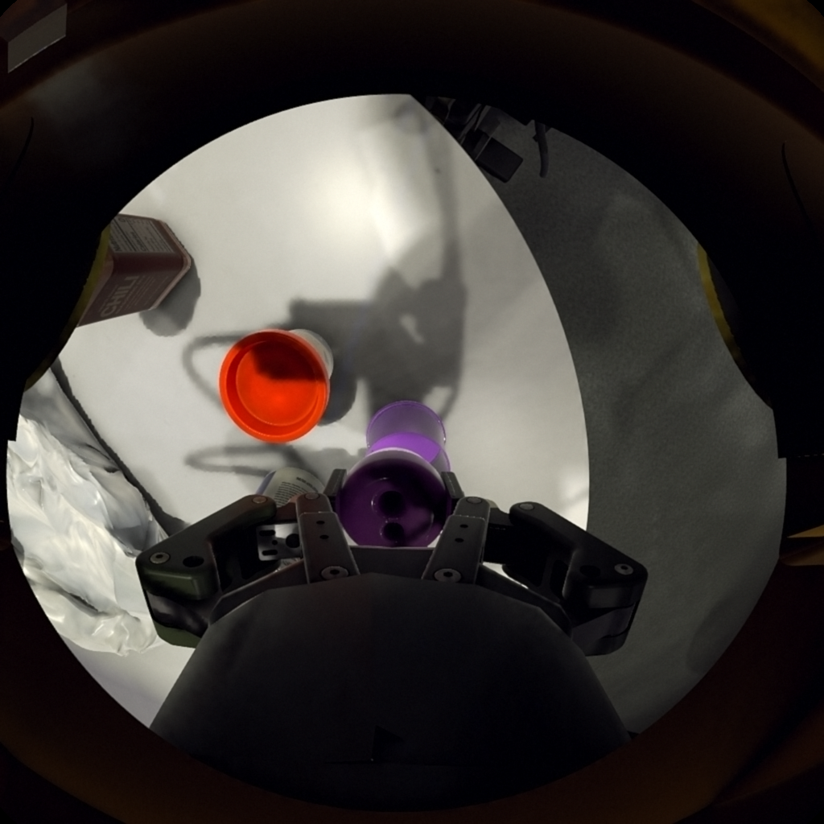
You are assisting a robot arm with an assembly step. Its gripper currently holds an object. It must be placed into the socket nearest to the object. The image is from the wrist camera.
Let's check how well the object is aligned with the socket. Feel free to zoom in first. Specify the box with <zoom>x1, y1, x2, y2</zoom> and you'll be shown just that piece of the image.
<zoom>280, 370, 480, 570</zoom>
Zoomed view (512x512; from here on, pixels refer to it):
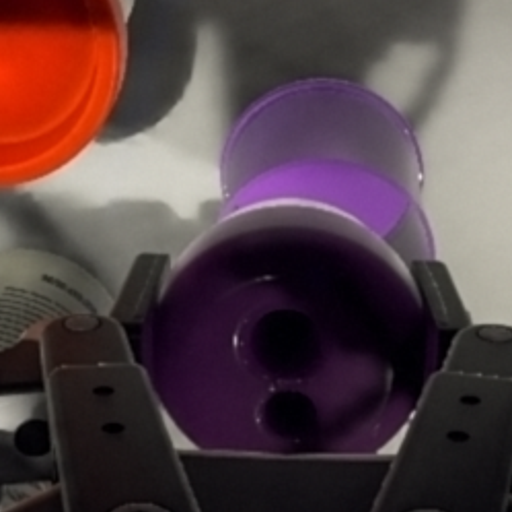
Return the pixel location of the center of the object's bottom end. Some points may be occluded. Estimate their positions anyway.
(290, 302)
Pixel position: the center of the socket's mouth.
(322, 262)
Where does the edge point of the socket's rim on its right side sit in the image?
(429, 263)
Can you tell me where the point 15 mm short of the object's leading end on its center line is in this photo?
(289, 338)
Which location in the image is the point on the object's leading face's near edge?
(291, 198)
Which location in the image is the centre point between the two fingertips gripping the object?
(290, 304)
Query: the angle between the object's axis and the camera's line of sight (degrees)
24
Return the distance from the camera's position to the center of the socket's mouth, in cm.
19.4 cm
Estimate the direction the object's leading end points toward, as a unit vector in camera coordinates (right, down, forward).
[-0.03, -0.22, 0.97]
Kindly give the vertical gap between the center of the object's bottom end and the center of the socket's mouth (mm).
12.7
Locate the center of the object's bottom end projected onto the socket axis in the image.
(323, 296)
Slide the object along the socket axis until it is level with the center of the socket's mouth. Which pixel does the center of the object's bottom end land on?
(292, 268)
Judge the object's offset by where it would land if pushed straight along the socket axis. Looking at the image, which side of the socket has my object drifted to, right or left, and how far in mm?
Left, 5.9 mm
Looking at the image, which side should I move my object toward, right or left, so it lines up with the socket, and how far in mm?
Right, 5.9 mm
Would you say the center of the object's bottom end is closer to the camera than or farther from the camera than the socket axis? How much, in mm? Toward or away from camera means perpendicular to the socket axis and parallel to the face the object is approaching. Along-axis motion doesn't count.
1.5 mm farther
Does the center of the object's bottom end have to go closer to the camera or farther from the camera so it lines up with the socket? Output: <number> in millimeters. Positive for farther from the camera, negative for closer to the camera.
-1.5
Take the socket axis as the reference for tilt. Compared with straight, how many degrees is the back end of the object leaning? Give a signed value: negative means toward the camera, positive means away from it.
-7°
